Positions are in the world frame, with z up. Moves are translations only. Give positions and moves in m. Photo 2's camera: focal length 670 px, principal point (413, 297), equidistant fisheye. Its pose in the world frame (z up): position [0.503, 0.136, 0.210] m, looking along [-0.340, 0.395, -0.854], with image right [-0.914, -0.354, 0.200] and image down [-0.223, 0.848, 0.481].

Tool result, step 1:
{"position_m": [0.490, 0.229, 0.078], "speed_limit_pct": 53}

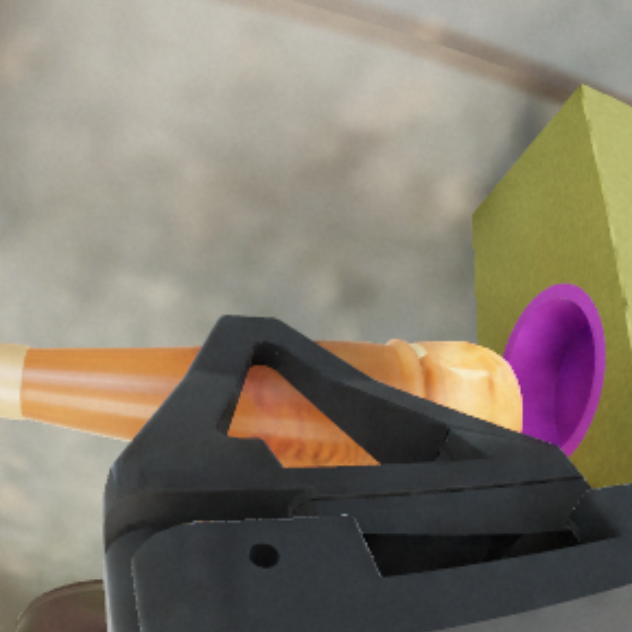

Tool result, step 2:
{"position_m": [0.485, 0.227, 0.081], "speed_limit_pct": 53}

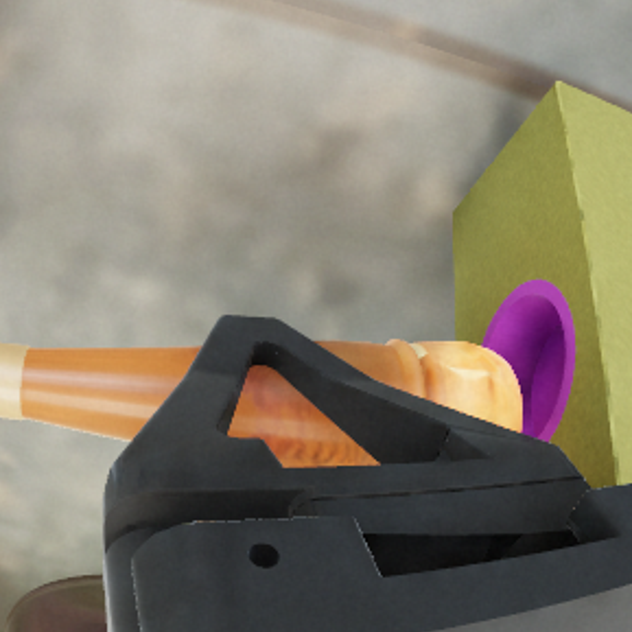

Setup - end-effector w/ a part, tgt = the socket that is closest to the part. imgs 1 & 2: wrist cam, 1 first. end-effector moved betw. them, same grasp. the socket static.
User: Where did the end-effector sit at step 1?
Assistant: [0.490, 0.229, 0.078]
